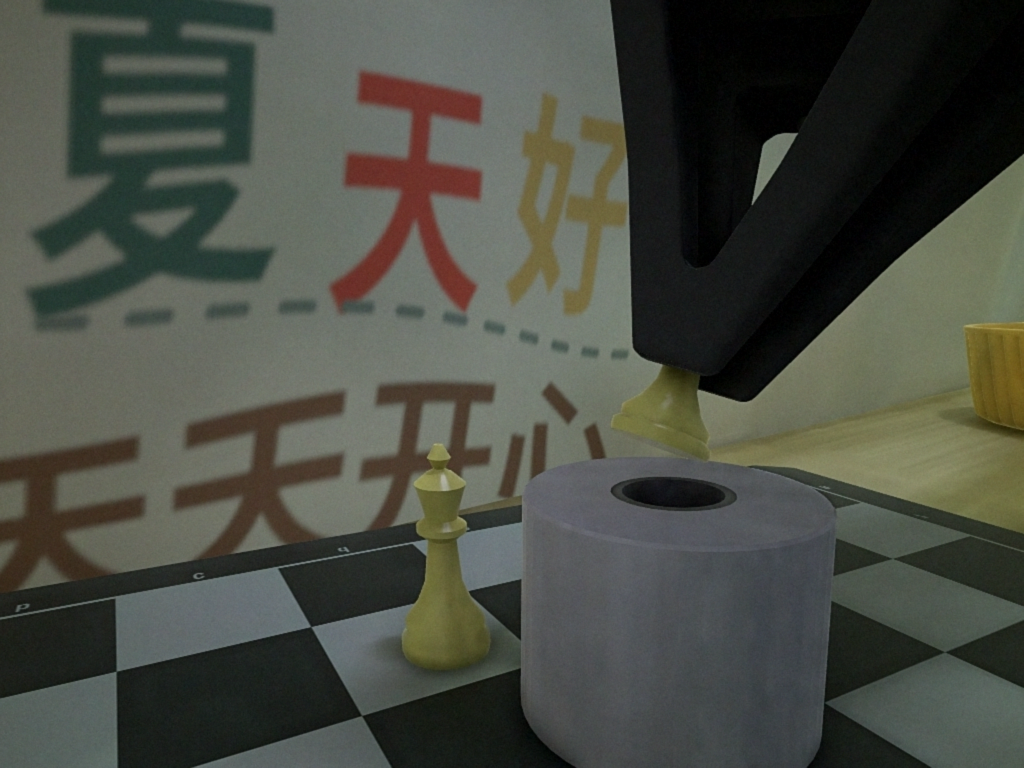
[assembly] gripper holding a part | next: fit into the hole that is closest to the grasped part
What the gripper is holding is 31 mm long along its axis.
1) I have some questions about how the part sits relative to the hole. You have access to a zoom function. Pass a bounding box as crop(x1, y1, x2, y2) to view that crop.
crop(520, 350, 750, 580)
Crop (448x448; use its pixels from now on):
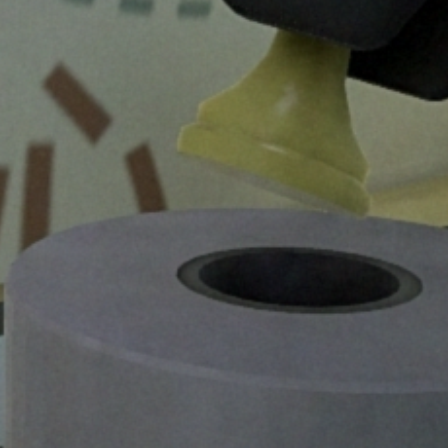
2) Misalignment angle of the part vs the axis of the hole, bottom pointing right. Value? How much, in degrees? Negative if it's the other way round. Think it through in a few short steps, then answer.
Bottom at (268, 185)
10 mm back along its center line: (308, 73)
If it were straight, that would be at (273, 67)
The difference has a component of 35.7 px right
At about 12.26 px/mm, that's 35.7 / 12.26 = 2.9 mm
Its tail end leans asin(2.9 / 10) = 17° that way, so its bottom points left
So: -17
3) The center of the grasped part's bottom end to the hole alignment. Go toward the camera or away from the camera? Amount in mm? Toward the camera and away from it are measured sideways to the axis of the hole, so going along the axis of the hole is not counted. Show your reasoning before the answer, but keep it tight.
Bottom at (268, 185), hole at (298, 277)
Gap along the axis ≈ 9.5 mm
Pushed straight in, it lands at (265, 294)
Its miss has a component of 19.2 px toward the camera
Scale that way ≈ 3.35 px/mm
Offset = 19.2 / 3.35 = 5.7 mm
So: 5.7 mm away
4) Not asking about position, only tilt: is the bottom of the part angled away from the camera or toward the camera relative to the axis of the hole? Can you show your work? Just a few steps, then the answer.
If it were straight, the part would be seen about 77° from end-on
It's seen about 94° from end-on
Its tail end leans 94 - 77 = 17° away from the camera, so its bottom points toward the camera
So: toward
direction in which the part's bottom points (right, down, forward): [-0.35, 0.93, -0.08]
